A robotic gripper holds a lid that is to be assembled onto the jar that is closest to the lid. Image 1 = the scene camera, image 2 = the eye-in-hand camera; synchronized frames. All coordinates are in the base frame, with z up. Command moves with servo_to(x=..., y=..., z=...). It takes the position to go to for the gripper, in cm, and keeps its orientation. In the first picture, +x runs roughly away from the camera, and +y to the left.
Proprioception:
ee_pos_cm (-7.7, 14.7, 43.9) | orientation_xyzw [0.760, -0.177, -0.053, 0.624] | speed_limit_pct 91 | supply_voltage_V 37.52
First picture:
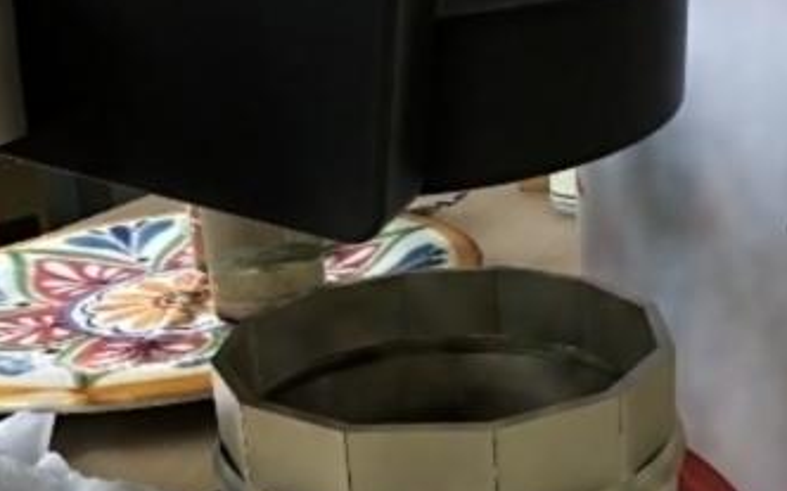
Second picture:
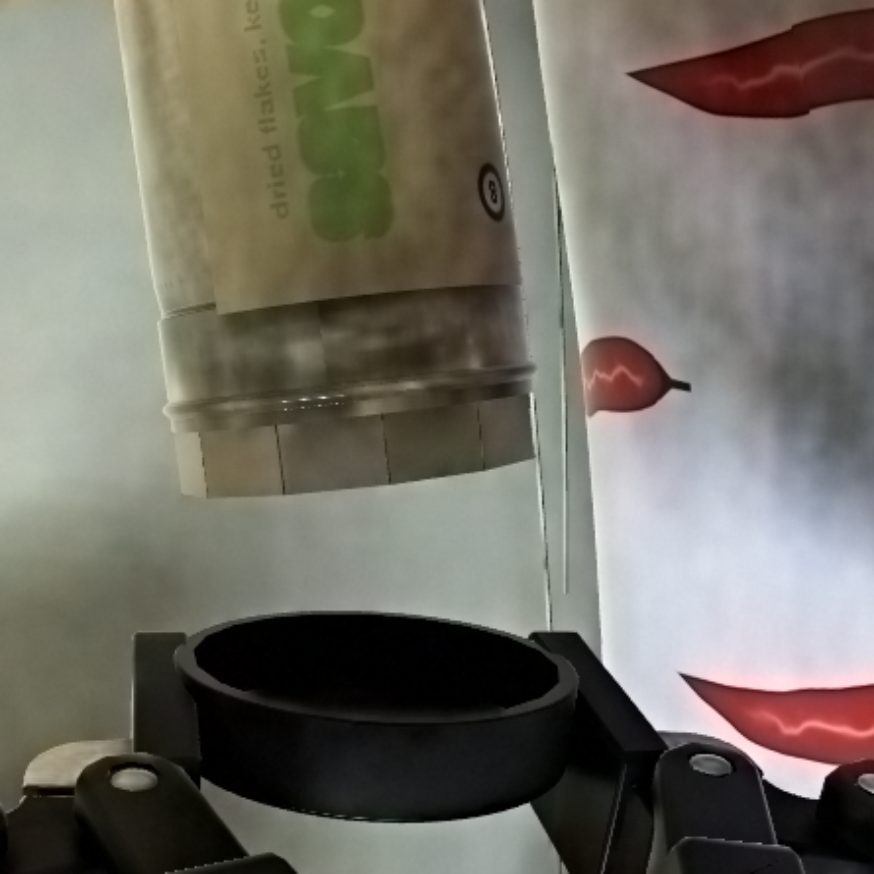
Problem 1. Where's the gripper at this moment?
(-7.7, 14.7, 43.9)

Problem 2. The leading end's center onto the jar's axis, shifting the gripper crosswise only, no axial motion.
servo_to(x=-7.7, y=14.5, z=43.9)

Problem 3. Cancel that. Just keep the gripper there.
servo_to(x=-7.7, y=14.7, z=43.9)
